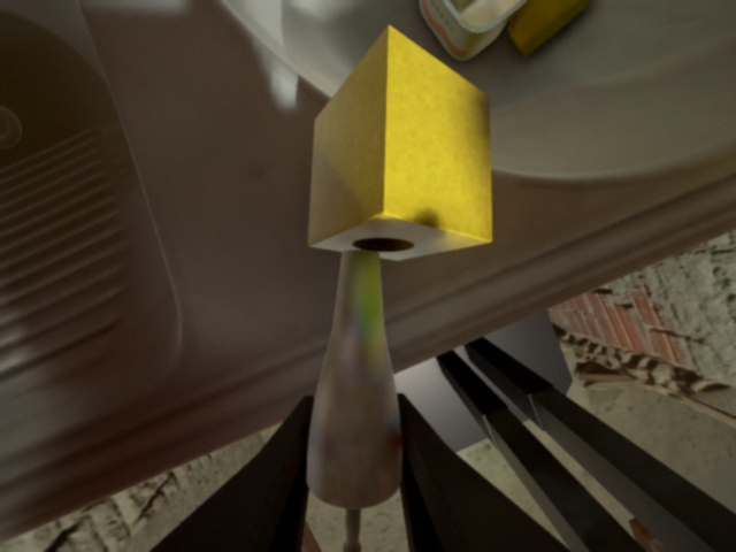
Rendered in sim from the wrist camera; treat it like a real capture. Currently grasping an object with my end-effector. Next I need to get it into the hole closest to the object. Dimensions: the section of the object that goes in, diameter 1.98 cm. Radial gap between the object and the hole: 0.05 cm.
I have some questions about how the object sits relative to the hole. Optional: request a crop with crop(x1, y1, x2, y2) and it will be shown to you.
crop(200, 100, 600, 500)
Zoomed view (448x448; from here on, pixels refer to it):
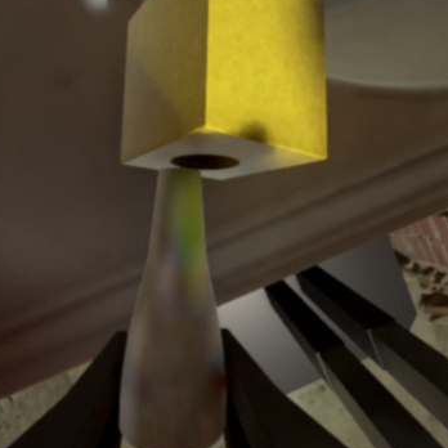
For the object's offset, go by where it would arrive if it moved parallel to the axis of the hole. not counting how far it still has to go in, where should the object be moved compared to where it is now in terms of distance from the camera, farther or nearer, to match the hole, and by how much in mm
farther, 4.2 mm
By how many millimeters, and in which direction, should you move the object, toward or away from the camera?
4.2 mm away from the camera
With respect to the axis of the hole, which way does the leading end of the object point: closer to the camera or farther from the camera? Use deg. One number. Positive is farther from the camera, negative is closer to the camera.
-5
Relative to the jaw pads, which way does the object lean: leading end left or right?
right
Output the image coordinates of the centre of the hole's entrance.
(204, 162)
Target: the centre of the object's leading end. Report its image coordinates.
(179, 170)
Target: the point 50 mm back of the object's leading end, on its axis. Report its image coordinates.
(174, 347)
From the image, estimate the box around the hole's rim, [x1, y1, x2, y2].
[170, 154, 240, 170]
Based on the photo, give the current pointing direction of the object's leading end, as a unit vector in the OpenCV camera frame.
[0.03, -1.00, 0.03]
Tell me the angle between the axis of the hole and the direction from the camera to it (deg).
77°
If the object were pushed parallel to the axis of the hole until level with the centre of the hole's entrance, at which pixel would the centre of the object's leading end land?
(180, 158)
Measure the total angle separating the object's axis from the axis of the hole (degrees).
5°
